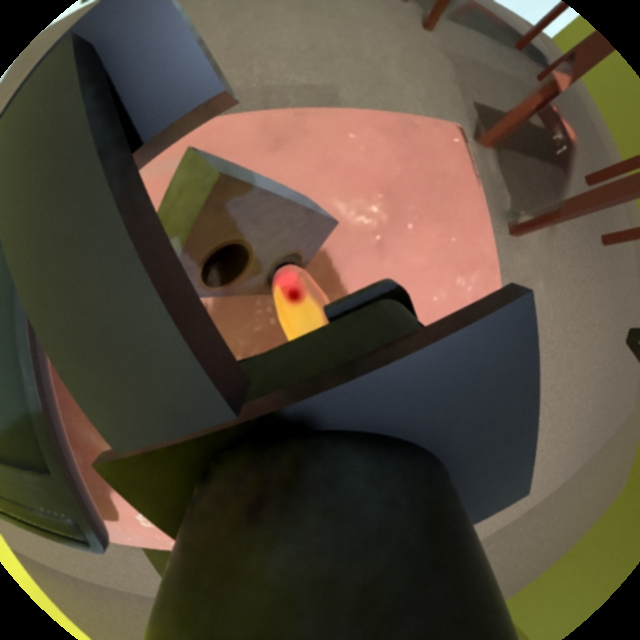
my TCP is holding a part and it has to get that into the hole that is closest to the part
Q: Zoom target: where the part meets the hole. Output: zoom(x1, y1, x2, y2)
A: zoom(250, 220, 360, 330)
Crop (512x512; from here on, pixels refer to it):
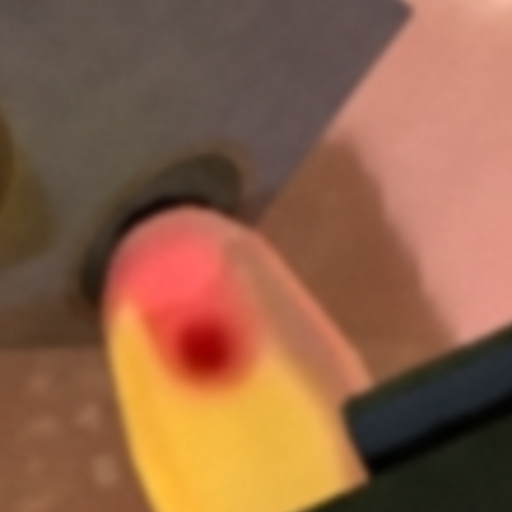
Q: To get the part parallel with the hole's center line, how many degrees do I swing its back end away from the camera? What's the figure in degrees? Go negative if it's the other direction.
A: -5.4
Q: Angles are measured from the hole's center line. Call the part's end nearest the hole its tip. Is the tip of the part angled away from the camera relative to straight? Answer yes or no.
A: no
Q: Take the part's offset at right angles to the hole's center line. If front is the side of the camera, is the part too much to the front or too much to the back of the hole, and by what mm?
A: Too much to the front, 4.3 mm.
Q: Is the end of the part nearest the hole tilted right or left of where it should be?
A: right
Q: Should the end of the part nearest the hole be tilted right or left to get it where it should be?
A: left
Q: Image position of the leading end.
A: [157, 225]
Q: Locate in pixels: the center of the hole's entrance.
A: [162, 235]
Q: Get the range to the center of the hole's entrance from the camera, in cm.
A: 15.7 cm
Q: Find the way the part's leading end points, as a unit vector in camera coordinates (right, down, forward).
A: [-0.43, -0.88, 0.18]
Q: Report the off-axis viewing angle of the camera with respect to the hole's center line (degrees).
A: 60.6°
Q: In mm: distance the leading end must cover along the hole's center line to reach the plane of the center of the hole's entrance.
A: 1.0 mm
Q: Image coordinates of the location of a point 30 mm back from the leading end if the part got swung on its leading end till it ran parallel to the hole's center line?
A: [323, 400]
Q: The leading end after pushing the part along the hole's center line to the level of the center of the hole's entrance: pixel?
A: [152, 220]
